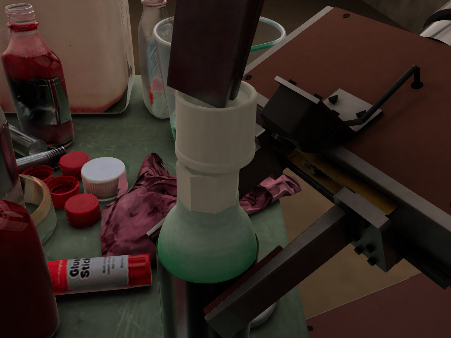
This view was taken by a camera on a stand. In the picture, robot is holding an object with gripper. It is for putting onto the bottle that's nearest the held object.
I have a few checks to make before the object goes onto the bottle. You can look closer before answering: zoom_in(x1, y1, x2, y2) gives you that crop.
zoom_in(120, 50, 280, 210)
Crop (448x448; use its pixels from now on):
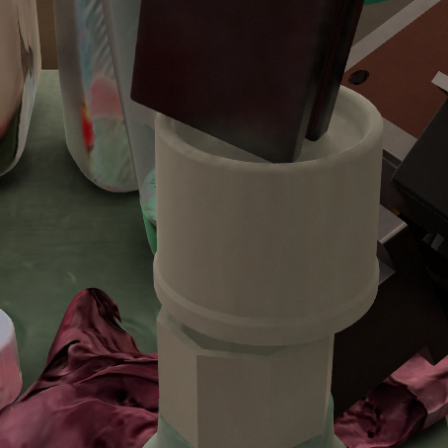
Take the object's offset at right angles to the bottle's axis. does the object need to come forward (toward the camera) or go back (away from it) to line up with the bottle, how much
forward, 1.2 mm
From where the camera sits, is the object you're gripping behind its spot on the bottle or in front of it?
Behind
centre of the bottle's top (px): (248, 308)
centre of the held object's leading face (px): (266, 287)
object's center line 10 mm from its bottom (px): (267, 225)
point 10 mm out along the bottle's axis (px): (249, 247)
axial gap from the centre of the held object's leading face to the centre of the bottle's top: 2.9 mm
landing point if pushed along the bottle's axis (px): (265, 304)
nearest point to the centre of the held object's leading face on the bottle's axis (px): (248, 291)
